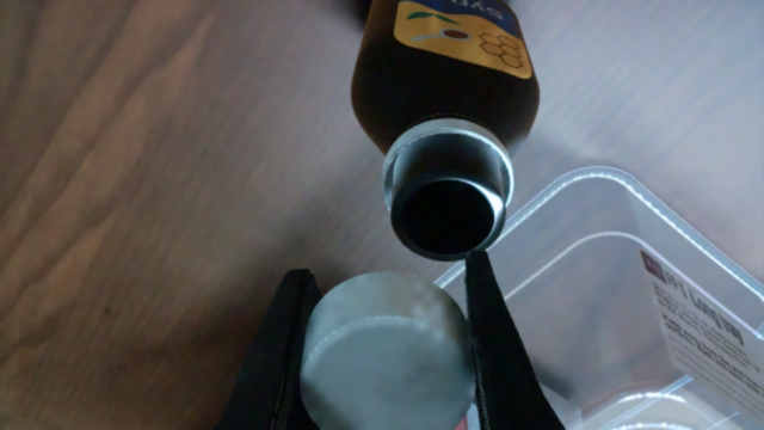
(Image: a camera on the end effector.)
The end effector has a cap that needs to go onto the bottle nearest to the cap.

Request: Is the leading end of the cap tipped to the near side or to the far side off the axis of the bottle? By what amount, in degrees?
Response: Far side, 10 degrees
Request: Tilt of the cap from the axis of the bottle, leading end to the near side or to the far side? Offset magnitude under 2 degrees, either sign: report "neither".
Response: Far side
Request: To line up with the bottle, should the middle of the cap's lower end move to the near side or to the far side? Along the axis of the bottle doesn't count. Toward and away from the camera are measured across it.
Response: Near side
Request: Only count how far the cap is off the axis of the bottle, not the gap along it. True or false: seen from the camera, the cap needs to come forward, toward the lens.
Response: True
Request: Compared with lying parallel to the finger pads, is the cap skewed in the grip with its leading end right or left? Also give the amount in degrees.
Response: Left, 1 degree
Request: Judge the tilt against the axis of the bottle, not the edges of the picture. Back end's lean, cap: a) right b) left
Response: a
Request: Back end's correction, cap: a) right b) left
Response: b
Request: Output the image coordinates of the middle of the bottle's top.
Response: x=447, y=218
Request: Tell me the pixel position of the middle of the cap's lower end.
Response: x=387, y=341
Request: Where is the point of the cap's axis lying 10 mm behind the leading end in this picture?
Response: x=387, y=376
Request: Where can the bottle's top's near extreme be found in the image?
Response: x=450, y=168
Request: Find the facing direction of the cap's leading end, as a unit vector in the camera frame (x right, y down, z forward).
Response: [0.01, -0.43, 0.90]
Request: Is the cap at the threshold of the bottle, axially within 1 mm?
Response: No
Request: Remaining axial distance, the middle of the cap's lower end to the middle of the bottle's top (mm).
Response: 29 mm
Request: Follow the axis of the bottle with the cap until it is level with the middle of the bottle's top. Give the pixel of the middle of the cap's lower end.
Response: x=394, y=245
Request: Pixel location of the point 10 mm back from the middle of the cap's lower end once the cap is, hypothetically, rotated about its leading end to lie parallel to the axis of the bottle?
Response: x=384, y=383
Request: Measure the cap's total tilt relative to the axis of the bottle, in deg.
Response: 11 degrees
